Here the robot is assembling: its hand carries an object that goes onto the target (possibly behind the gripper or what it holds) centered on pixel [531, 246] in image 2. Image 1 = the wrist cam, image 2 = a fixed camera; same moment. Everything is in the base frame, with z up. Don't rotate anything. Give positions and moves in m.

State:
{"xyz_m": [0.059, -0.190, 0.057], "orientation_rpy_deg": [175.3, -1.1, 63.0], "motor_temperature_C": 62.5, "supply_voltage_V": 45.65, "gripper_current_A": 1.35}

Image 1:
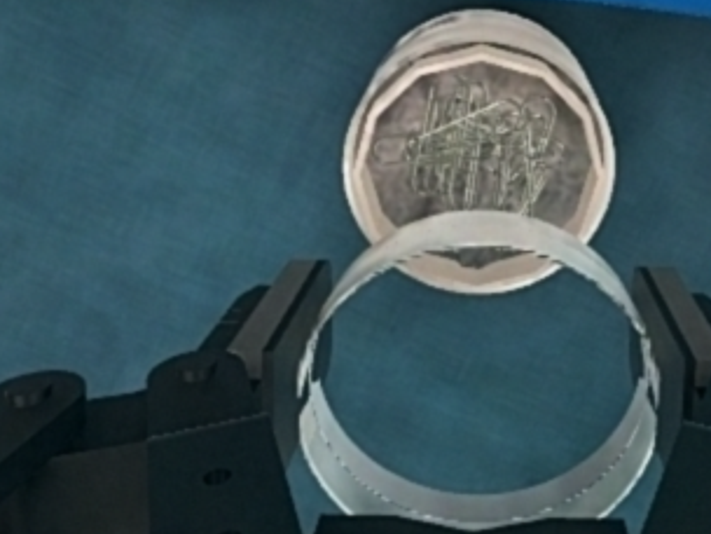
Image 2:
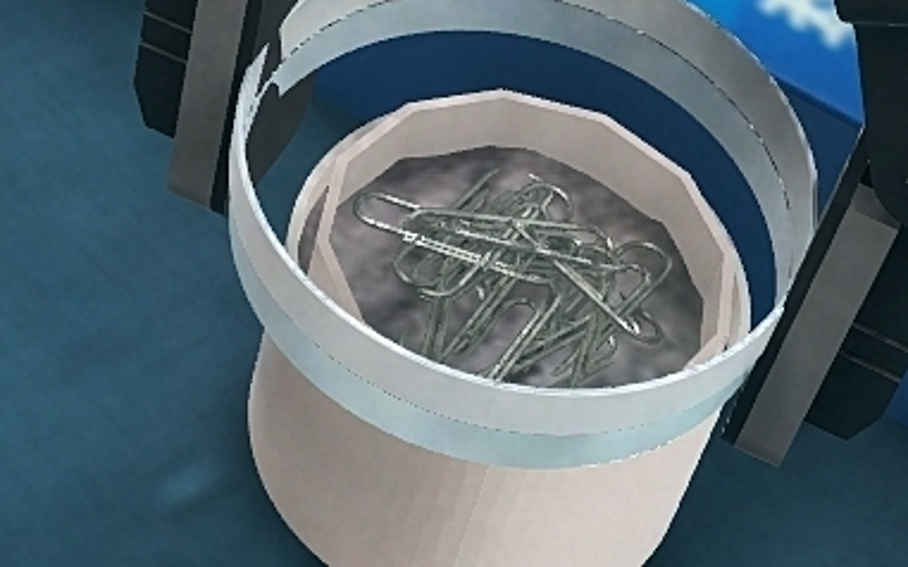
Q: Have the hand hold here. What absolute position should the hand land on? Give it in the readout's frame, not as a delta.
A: [0.059, -0.190, 0.057]

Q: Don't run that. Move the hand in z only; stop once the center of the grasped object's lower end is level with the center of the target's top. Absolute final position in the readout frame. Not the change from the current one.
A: [0.059, -0.190, 0.030]

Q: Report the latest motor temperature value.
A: 62.5 C
